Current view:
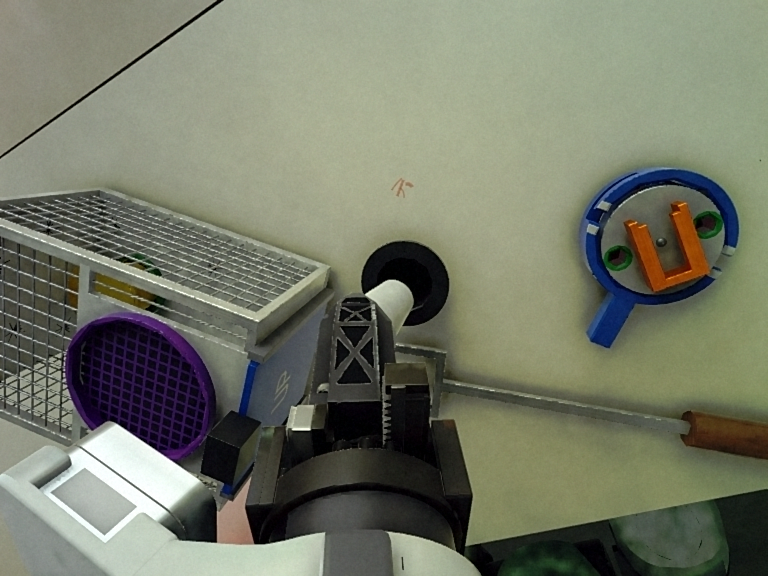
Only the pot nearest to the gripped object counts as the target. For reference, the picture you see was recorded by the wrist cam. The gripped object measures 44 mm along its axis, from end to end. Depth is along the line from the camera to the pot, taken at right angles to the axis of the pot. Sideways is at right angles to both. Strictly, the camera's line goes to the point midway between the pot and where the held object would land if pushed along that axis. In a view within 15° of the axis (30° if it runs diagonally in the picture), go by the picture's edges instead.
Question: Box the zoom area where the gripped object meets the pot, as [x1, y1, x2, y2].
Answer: [360, 210, 480, 330]
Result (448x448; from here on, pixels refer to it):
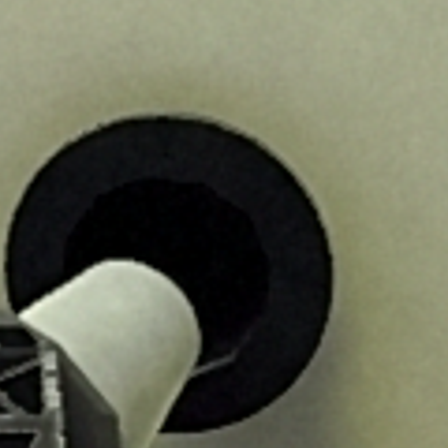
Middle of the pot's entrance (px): [164, 278]
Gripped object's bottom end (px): [136, 323]
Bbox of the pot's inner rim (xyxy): [65, 179, 266, 375]
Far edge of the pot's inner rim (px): [115, 359]
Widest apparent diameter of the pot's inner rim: 204 px
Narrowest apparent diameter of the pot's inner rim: 191 px
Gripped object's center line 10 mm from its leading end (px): [103, 358]
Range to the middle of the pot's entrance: 25.3 cm
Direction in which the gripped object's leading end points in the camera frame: [0.47, -0.47, 0.75]
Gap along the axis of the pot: 15.4 mm
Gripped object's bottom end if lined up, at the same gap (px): [146, 309]
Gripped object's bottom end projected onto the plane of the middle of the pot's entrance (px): [155, 291]
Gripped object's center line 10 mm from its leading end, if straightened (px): [122, 345]

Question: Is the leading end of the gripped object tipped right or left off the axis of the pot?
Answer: Right

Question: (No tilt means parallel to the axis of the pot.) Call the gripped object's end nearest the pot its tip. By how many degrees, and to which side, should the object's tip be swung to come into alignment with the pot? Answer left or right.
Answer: 8 degrees, left

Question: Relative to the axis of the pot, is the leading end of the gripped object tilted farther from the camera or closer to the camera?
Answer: Closer

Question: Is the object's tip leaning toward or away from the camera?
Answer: It's leaning toward the camera.

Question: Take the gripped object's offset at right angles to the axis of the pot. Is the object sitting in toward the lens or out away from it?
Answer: out

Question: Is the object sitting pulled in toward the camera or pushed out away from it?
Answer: Pushed out away from the camera, 2.5 mm.
